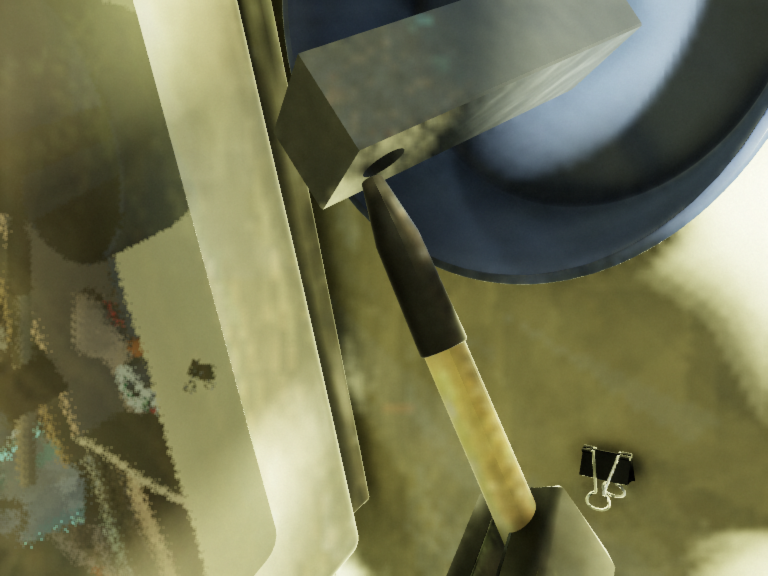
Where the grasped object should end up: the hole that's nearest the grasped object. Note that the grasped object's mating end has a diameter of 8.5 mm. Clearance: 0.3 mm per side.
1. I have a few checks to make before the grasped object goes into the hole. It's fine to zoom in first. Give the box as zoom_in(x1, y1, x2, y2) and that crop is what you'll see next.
zoom_in(240, 80, 510, 350)
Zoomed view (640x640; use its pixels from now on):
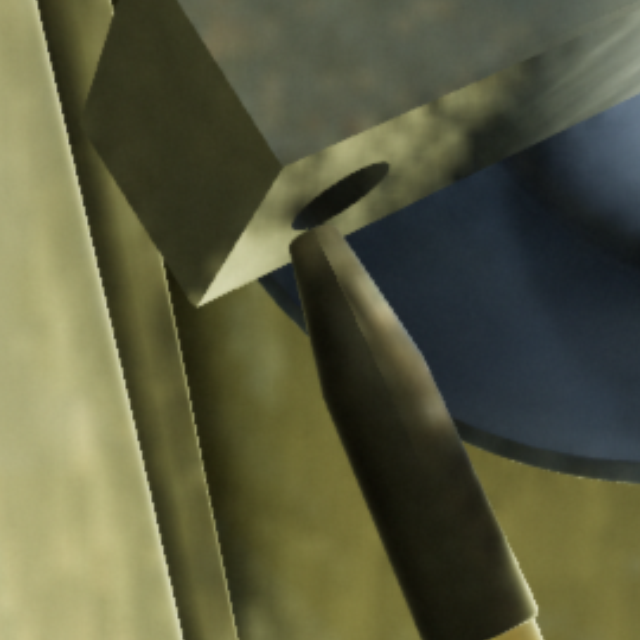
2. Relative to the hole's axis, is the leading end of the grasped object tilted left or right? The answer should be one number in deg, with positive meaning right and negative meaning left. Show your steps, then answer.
Leading end at (311, 234)
30 mm back along its center line: (464, 589)
If it were straight, that would be at (517, 561)
The difference has a component of 59.5 px left
At about 13.07 px/mm, that's 59.5 / 13.07 = 4.6 mm
Its rear end leans asin(4.6 / 30) = 9° that way, so its leading end points right
Answer: 9
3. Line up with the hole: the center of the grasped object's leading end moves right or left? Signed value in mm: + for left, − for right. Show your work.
Leading end at (311, 234), hole at (340, 196)
Gap along the axis ≈ 1.5 mm
Pushed straight in, it lands at (301, 218)
Its miss has a component of 45.1 px left
Scale that way ≈ 12.83 px/mm
Offset = 45.1 / 12.83 = 3.5 mm
Answer: -3.5
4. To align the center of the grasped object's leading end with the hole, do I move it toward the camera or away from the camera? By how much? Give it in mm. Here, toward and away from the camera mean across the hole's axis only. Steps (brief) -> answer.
Leading end at (311, 234), hole at (340, 196)
Gap along the axis ≈ 1.5 mm
Pushed straight in, it lands at (301, 218)
Its miss has a component of 3.5 px toward the camera
Scale that way ≈ 3.09 px/mm
Offset = 3.5 / 3.09 = 1.1 mm
Answer: 1.1 mm away
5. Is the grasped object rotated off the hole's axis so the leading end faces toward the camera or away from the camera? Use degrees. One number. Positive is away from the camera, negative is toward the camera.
2
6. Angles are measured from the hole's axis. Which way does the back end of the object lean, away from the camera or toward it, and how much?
Toward the camera, 2 degrees.
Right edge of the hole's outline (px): (390, 164)
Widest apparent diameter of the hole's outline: 116 px
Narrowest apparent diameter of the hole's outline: 28 px
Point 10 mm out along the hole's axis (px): (408, 303)
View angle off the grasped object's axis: 75 degrees
